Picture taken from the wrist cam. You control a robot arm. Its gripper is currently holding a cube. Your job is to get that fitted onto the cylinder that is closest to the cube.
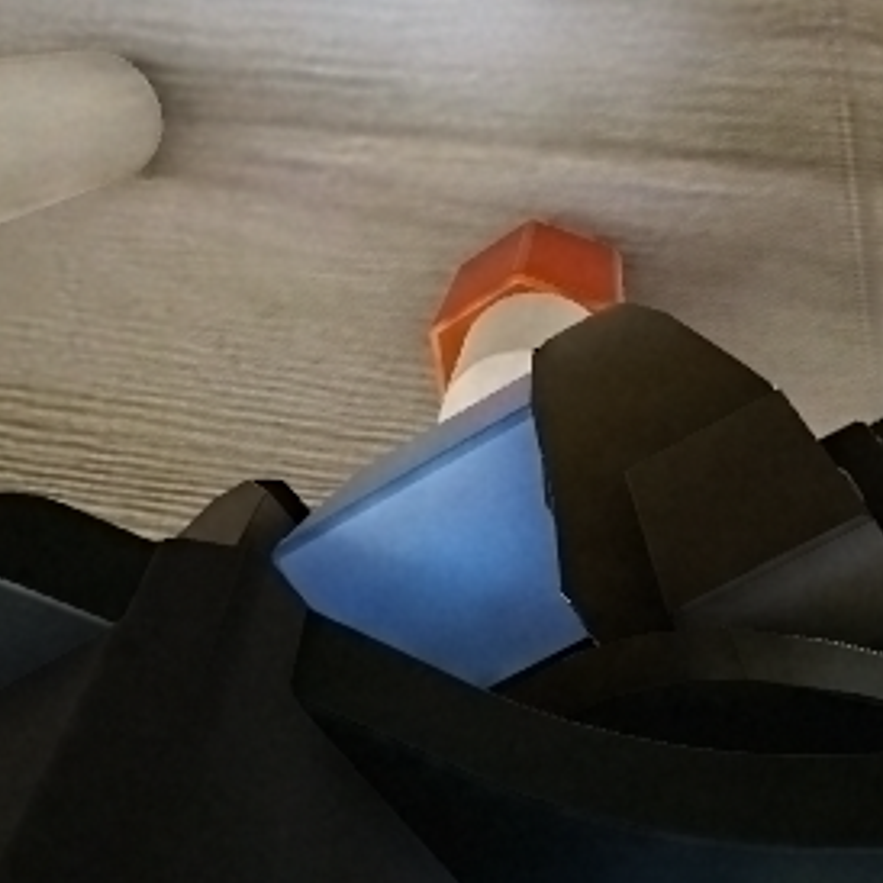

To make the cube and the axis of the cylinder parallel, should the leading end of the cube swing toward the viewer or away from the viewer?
toward

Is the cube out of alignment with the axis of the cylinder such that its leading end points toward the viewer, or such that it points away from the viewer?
away

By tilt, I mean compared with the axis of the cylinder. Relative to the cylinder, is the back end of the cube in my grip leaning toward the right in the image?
No

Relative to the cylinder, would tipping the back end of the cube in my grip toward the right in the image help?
Yes

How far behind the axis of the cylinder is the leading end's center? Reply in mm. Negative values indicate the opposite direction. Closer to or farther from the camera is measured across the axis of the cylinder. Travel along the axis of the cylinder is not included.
-8.9

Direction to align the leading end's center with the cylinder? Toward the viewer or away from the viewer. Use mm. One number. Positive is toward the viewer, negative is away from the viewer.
-8.9

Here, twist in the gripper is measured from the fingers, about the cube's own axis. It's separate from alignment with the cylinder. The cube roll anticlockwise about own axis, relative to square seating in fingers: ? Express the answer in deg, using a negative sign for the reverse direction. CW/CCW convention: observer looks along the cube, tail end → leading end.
1

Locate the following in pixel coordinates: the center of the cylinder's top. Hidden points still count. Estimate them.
(526, 434)

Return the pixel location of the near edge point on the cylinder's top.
(539, 352)

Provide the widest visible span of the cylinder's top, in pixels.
178

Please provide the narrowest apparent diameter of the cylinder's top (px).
160

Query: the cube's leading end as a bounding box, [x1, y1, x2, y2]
[352, 352, 680, 669]

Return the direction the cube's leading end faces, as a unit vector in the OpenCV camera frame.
[0.11, -0.06, 0.99]

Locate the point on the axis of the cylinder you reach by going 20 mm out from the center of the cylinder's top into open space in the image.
(515, 501)

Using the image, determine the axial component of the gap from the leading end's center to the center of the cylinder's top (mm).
36.9

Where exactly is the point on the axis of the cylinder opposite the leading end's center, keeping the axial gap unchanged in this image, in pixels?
(503, 575)

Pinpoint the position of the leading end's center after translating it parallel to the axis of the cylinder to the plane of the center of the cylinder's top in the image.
(534, 384)
